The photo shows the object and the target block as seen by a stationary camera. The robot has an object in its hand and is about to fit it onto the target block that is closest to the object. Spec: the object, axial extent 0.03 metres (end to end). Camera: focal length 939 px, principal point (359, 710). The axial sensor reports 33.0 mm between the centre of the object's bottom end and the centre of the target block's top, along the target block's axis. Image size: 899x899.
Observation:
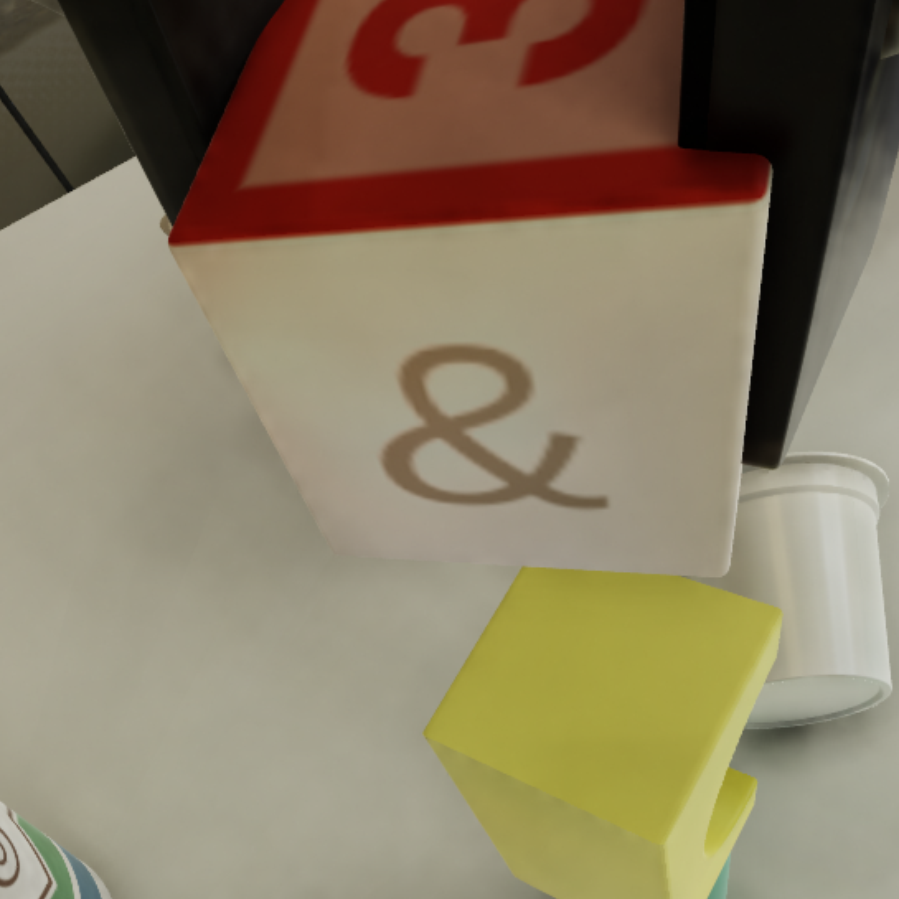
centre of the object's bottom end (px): (549, 413)
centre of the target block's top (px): (595, 674)
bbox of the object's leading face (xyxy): [331, 267, 767, 582]
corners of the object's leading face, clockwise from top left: (415, 285), (767, 267), (727, 582), (331, 559)
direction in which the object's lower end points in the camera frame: [0.28, 0.42, 0.86]
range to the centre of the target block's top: 10.4 cm
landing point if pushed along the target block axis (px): (589, 616)

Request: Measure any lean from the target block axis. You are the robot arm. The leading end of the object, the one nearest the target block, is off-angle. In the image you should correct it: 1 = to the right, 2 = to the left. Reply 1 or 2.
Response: 1

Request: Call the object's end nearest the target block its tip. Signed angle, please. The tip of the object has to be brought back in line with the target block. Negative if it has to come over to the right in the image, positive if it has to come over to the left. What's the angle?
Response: -2°

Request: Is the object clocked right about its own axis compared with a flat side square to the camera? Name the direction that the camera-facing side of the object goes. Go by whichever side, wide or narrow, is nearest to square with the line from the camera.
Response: no

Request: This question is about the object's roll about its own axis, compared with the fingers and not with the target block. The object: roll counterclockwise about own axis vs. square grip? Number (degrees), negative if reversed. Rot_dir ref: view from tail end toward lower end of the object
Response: 13

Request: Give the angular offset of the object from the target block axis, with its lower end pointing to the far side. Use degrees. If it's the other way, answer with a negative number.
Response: 0

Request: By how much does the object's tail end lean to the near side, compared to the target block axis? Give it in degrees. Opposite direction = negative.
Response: 0

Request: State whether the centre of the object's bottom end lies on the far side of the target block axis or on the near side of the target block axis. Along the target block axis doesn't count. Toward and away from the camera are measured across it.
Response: far side

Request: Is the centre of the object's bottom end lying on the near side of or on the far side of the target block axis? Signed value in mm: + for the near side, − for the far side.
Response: -7

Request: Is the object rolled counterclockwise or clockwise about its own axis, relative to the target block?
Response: counterclockwise

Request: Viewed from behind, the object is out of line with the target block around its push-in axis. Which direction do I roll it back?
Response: Clockwise
